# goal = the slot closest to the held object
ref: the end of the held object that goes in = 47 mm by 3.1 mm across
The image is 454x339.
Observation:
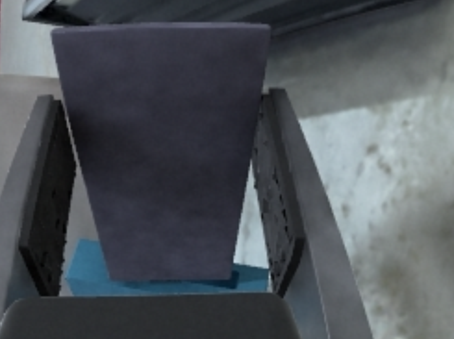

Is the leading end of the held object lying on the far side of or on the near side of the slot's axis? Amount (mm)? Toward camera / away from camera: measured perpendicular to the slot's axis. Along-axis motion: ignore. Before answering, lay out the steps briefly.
Leading end at [169, 278], slot at [173, 270]
Gap along the axis ≈ 3.1 mm
Pushed straight in, it lands at [170, 282]
Its miss has a component of 11.5 px to the near side
Scale that way ≈ 2.21 px/mm
Offset = 11.5 / 2.21 = 5.2 mm
Answer: 5.2 mm to the near side
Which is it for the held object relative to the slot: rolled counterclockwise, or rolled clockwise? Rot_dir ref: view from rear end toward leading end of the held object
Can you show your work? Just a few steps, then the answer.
Across its leading end, its midline runs from [110, 279] to [229, 277]
Matched to the slot, that would run from [112, 268] to [229, 287]
So it's rolled about 12° counterclockwise
Answer: Counterclockwise
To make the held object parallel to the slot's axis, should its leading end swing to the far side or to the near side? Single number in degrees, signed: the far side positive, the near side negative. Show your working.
Leading end at [169, 278]
50 mm back along its center line: [166, 196]
If it were straight, that would be at [166, 196]
The difference has a component of 0.7 px to the far side
At about 2.62 px/mm, that's 0.7 / 2.62 = 0.3 mm
Its rear end leans asin(0.3 / 50) = 0° that way
Answer: 0
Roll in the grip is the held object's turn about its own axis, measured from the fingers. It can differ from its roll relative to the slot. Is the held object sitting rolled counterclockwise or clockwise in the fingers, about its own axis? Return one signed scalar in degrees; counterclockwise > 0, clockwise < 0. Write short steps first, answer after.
Across its leading end, its midline runs from [110, 279] to [229, 277]
Square in the fingers, that would run from [110, 279] to [229, 276]
So it's rolled about 1° clockwise
Answer: -1
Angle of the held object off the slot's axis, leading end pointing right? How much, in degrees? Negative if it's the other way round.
0
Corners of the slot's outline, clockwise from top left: [113, 251], [239, 271], [237, 290], [108, 268]
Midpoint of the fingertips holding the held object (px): [161, 129]
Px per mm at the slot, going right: 2.5
